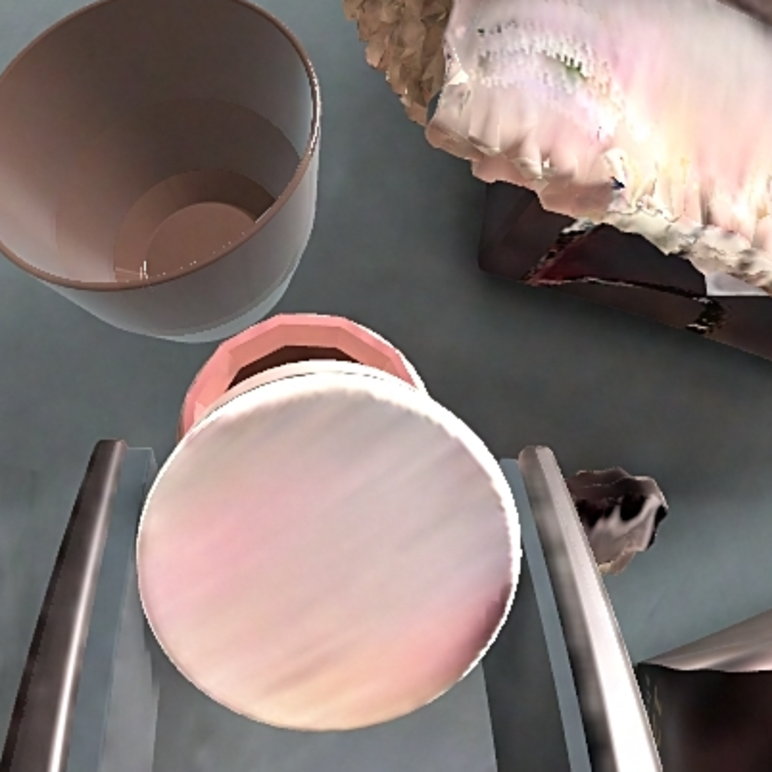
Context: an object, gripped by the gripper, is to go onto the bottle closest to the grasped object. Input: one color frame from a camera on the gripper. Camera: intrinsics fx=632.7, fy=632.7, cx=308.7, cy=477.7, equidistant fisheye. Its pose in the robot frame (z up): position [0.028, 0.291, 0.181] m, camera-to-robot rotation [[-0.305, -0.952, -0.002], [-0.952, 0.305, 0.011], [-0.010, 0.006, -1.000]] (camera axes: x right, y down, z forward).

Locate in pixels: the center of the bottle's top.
(305, 434)

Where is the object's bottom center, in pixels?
(322, 517)

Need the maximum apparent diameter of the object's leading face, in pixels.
310 px

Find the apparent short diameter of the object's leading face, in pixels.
292 px

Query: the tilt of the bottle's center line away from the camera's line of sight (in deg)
4 deg

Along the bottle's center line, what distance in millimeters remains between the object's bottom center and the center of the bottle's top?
Can't tell exactly when looking along the axis: roughly 0 to 9 mm. A side view would settle it.

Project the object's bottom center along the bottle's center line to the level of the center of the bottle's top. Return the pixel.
(321, 515)

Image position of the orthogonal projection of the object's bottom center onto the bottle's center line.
(305, 431)

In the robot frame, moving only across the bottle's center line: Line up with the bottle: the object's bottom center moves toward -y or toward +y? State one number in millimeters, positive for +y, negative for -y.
-1.3

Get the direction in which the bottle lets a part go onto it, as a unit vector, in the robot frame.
[0.00, 0.00, -1.00]

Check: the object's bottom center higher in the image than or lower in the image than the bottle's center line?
lower

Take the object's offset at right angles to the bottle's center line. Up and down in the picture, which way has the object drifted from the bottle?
Down

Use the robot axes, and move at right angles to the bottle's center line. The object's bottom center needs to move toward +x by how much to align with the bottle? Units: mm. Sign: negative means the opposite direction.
11.3

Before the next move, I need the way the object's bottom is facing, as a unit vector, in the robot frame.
[0.27, -0.04, -0.96]

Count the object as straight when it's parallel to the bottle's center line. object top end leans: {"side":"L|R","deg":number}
{"side":"R","deg":3}

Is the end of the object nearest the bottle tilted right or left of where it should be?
left

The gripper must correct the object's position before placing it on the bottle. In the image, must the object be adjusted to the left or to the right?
To the left

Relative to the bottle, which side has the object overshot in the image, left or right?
Right

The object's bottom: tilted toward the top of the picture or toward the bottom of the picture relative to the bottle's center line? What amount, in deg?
up, 16 deg

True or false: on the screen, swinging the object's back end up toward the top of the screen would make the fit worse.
False
